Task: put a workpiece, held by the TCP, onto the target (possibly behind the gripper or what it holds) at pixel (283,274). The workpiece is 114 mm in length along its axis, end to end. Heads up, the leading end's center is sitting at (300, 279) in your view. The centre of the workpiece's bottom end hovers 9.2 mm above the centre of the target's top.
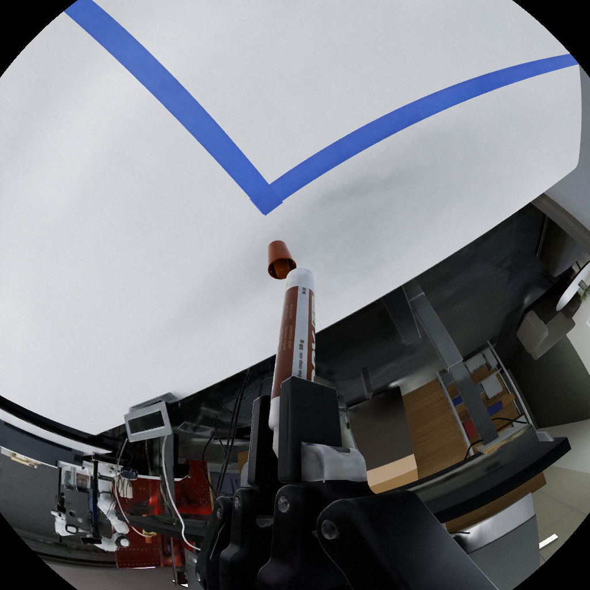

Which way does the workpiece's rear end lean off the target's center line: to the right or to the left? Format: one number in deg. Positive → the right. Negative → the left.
-13
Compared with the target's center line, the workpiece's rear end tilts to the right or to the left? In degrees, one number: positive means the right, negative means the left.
-13
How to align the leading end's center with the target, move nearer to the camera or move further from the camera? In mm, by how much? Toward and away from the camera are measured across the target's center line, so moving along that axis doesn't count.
0 mm
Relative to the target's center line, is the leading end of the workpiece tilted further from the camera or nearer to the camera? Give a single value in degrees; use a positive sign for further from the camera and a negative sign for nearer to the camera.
9
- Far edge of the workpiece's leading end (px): (303, 290)
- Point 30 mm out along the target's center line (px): (292, 309)
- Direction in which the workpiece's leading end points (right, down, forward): [0.06, -0.65, 0.76]
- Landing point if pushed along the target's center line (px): (297, 269)
